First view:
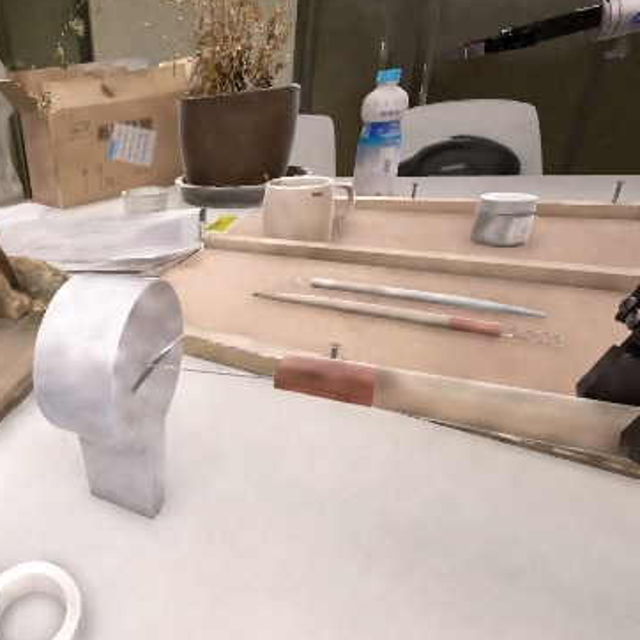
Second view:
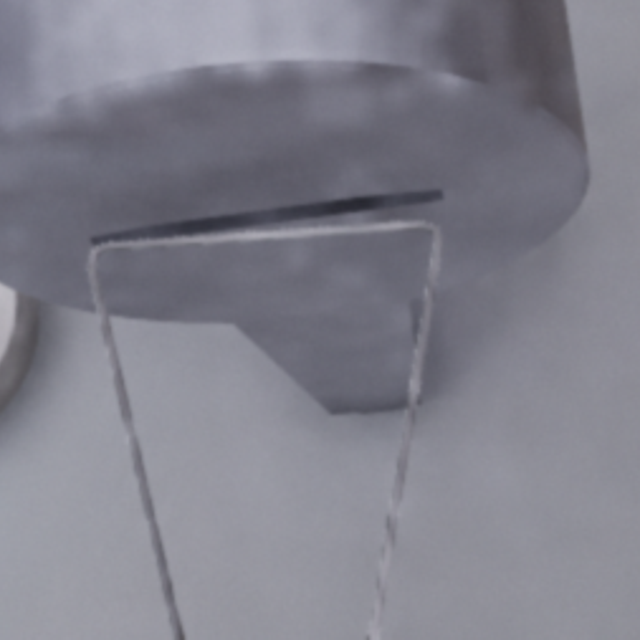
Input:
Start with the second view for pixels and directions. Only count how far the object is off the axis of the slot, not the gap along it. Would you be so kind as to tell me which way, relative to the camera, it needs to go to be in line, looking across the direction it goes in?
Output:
Away from the camera
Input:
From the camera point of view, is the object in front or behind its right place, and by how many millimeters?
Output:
In front, 9.7 mm
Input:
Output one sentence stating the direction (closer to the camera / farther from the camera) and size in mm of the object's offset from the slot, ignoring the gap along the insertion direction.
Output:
The object is 9.7 mm closer to the camera.
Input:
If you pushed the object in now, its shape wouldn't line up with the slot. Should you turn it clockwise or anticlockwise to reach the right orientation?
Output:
Turn it anticlockwise.
